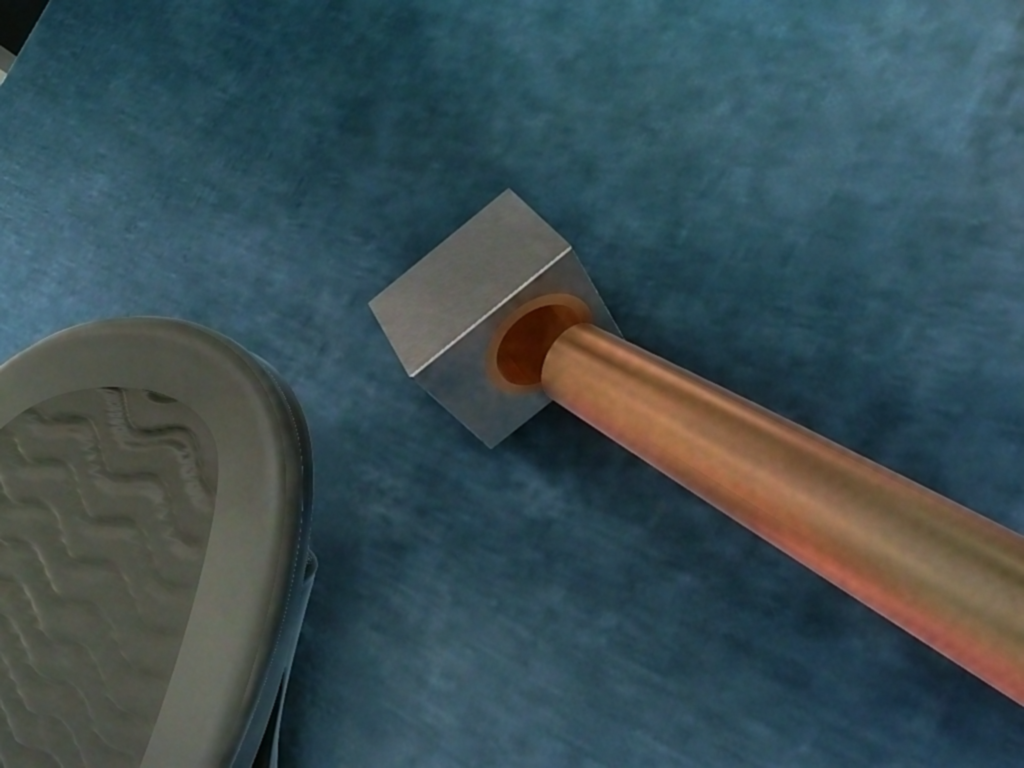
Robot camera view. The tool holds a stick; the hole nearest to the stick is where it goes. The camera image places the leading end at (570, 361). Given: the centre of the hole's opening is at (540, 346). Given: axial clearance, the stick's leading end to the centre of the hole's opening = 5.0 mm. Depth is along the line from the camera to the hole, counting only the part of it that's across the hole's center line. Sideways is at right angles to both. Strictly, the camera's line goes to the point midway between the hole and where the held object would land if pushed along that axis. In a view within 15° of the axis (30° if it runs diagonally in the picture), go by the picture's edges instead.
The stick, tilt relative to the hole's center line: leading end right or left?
left
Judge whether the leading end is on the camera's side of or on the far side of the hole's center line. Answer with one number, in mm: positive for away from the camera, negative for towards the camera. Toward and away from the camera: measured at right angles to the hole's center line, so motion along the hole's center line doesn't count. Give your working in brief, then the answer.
Leading end at (570, 361), hole at (540, 346)
Gap along the axis ≈ 5.0 mm
Pushed straight in, it lands at (562, 350)
Its miss has a component of 17.2 px away from the camera
Scale that way ≈ 2.39 px/mm
Offset = 17.2 / 2.39 = 7.2 mm
So: 7.2
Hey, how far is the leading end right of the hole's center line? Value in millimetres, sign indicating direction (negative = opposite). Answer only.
3.7
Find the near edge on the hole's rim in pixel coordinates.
(517, 320)
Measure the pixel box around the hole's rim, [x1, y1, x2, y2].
[496, 304, 582, 385]
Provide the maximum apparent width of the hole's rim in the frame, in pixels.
98 px
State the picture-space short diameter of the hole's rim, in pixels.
66 px
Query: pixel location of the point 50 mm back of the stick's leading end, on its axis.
(725, 449)
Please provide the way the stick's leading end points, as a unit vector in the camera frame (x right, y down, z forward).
[-0.64, -0.42, 0.64]
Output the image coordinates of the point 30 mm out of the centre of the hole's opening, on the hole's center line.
(598, 416)
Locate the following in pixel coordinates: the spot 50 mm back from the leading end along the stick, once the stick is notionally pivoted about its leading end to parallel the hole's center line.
(682, 490)
